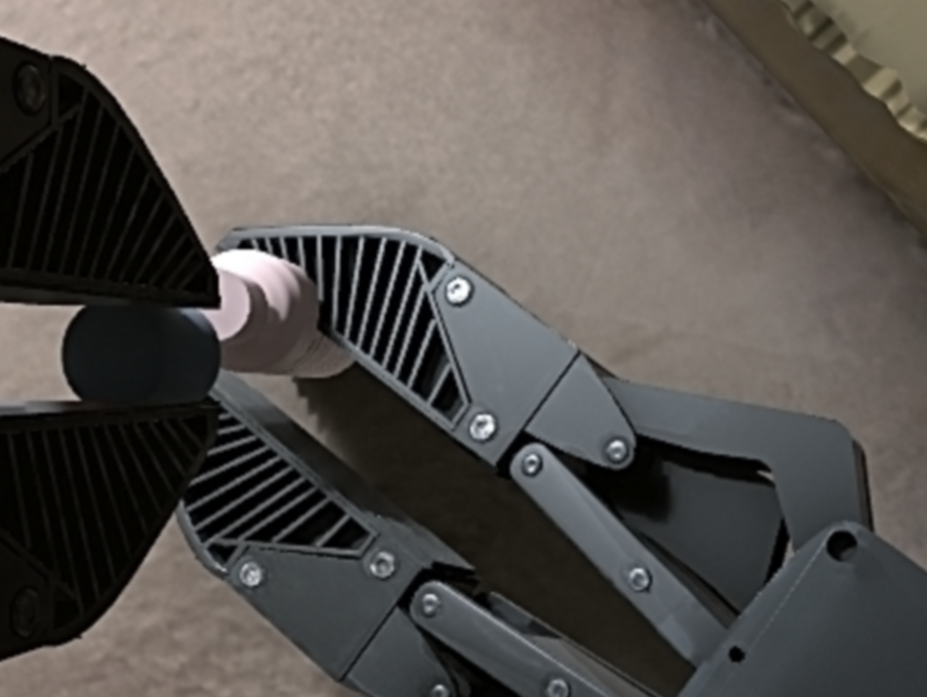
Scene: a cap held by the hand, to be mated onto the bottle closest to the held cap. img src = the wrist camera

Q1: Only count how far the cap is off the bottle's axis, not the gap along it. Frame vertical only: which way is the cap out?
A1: Toward the bottom

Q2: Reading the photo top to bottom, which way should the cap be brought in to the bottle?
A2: Toward the top

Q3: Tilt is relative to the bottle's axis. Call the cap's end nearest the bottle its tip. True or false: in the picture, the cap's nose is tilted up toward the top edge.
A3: True

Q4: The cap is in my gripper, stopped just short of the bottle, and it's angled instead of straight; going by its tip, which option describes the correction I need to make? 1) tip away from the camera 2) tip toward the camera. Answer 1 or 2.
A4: 1

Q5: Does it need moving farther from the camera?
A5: Yes.
